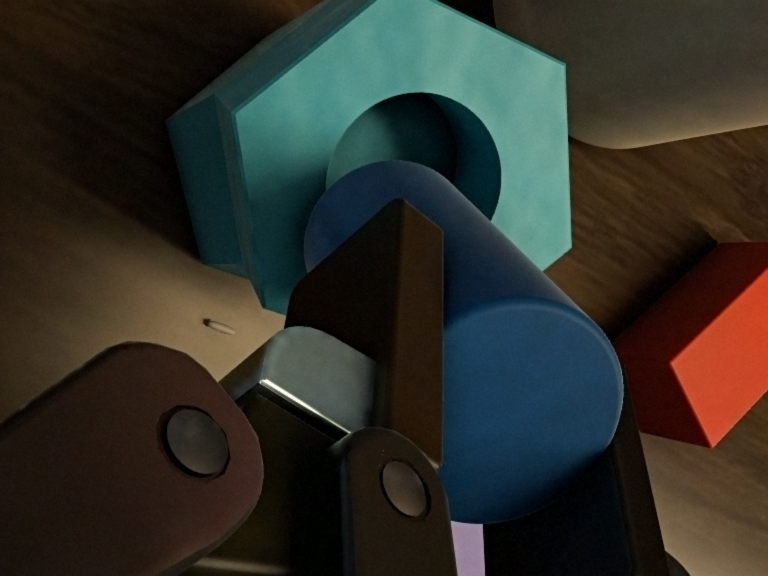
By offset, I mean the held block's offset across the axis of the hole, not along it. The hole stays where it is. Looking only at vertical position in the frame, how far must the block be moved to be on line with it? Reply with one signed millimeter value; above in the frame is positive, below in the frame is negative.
+8.8 mm

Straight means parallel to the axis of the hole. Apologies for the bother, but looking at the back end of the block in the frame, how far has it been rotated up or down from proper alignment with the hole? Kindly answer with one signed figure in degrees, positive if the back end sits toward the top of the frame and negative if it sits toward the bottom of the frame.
-4°

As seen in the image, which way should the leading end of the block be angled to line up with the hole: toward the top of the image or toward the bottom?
bottom

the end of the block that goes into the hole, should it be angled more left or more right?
left

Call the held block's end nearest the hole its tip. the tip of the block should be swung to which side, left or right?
left

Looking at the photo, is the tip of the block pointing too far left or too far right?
It's pointing too far right.

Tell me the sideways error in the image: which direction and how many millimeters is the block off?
Left, 6.0 mm
